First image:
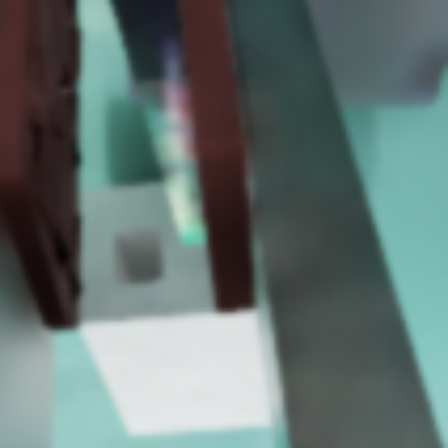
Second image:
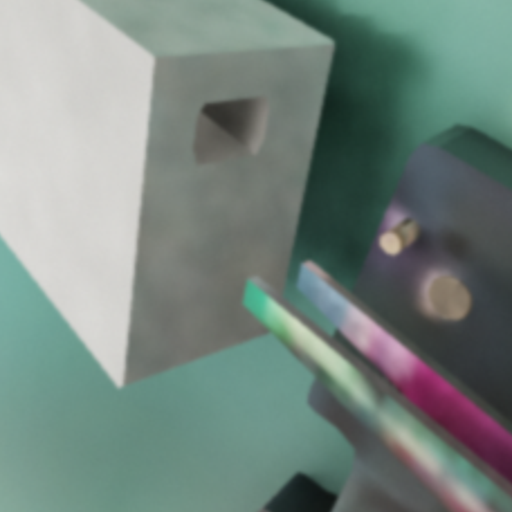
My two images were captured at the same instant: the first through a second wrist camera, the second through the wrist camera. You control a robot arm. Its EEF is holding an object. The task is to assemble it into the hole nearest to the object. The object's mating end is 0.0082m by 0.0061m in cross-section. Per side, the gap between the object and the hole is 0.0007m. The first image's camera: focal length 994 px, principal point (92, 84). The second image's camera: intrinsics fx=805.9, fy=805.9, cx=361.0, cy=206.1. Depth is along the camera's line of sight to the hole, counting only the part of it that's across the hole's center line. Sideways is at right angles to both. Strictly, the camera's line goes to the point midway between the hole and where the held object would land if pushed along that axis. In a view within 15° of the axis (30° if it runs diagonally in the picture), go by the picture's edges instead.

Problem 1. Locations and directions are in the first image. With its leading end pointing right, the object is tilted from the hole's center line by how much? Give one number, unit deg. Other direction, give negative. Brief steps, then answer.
Leading end at (192, 219)
30 mm back along its center line: (167, 94)
If it were straight, that would be at (167, 97)
The difference has a component of 1.1 px right
At about 8.44 px/mm, that's 1.1 / 8.44 = 0.1 mm
Its rear end leans asin(0.1 / 30) = 0° that way
=> 0
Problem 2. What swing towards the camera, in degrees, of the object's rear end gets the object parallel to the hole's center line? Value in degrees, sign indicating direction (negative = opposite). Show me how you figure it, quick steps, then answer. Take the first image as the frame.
Leading end at (192, 219)
30 mm back along its center line: (167, 94)
If it were straight, that would be at (167, 97)
The difference has a component of 2.6 px farther from the camera
At about 6.79 px/mm, that's 2.6 / 6.79 = 0.4 mm
Its rear end leans asin(0.4 / 30) = 1° that way, so its leading end points closer to the camera
=> +1
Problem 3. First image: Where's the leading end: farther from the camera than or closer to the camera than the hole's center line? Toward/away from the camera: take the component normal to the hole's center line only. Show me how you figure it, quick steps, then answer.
The first image: leading end at (192, 219), hole at (138, 255)
The second image: leading end at (276, 281), hole at (231, 130)
Let g be the gap along the axis, d the offset away from the first image's camera, and s the offset to the right in the first image
s ≈ 9.3 mm
In the first image it looks 2.6 mm out along the axis: 0.47 g + 0.88 d - 0.05 s = 2.6
In the second image it looks 13.2 mm out along the axis: 0.7 g + 0.49 d + 0.53 s = 13.2
Solving: g = 15.0 mm, d = -4.5 mm
=> closer
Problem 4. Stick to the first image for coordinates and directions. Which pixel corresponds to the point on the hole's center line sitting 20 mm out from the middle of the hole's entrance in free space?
(118, 191)
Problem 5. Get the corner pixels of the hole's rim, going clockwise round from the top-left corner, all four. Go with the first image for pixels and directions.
(114, 231), (160, 226), (163, 281), (115, 286)
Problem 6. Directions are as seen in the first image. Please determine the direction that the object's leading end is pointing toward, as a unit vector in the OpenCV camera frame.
[0.18, 0.60, 0.78]
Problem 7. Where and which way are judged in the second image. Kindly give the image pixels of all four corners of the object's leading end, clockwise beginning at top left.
(247, 278), (309, 259), (304, 283), (242, 304)
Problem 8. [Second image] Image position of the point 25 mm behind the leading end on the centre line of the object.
(450, 435)
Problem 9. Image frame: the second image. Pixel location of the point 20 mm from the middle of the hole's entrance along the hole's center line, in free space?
(346, 218)
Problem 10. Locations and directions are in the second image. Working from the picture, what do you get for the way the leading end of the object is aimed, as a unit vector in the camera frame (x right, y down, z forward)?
[-0.66, -0.49, 0.57]
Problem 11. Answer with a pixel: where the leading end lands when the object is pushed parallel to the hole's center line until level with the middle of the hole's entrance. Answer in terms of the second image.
(199, 210)
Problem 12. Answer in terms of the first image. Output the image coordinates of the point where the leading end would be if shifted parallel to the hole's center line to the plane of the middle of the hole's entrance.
(202, 266)
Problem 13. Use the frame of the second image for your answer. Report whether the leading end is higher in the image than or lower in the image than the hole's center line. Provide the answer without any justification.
lower
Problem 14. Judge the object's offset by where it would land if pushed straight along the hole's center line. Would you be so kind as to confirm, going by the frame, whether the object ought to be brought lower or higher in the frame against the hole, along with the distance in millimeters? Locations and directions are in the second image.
Higher, 9.3 mm
